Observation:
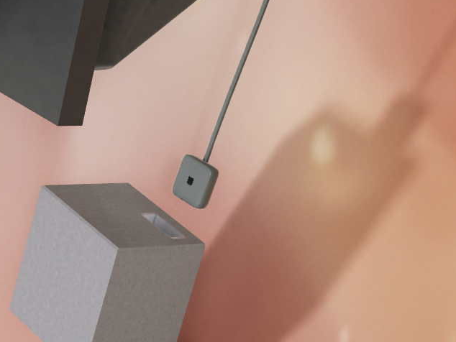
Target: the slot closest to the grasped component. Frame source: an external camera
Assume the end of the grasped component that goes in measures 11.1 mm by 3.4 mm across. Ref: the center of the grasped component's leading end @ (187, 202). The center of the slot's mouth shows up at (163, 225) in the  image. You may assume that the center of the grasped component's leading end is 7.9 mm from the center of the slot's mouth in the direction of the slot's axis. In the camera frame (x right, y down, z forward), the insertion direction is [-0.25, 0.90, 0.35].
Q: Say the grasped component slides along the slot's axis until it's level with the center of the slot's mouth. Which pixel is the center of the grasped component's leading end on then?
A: (179, 231)
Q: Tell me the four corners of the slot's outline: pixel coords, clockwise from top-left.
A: (141, 214), (156, 214), (184, 236), (170, 237)
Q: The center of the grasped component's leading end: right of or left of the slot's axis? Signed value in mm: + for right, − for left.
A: 4
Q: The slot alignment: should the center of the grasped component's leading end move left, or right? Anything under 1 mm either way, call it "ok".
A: left
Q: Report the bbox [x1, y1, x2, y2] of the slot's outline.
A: [141, 214, 184, 237]
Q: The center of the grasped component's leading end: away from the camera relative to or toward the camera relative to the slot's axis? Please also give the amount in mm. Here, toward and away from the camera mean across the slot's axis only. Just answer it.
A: toward, 1 mm
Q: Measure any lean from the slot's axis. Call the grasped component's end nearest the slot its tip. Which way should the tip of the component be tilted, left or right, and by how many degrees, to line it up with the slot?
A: Right, 4.5 degrees
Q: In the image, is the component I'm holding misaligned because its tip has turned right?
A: No
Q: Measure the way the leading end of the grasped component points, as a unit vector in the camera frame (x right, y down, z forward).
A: [-0.34, 0.91, 0.23]
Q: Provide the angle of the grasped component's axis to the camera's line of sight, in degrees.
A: 75.8°
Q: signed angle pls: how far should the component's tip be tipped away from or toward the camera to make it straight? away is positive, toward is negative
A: +6.9°
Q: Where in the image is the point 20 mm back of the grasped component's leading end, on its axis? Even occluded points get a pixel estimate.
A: (216, 127)
